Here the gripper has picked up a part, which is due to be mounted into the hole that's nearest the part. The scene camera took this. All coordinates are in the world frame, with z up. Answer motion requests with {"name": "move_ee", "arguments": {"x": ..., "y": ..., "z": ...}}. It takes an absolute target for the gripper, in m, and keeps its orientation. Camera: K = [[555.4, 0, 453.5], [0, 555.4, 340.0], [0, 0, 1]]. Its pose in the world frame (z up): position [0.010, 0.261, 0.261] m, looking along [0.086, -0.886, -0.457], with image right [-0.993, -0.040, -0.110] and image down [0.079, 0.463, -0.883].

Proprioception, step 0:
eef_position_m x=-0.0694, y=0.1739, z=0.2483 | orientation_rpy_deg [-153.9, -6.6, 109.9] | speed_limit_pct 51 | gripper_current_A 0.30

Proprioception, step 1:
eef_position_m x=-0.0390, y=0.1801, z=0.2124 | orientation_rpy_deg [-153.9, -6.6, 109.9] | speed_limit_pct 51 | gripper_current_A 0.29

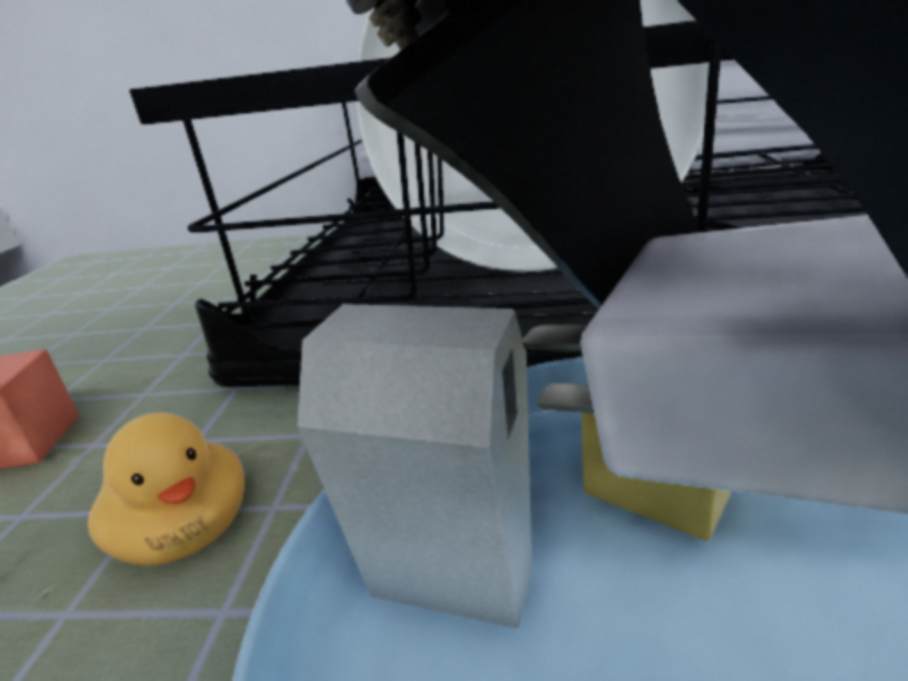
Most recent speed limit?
51%

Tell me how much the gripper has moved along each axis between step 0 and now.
x=0.0304, y=0.0062, z=-0.0359
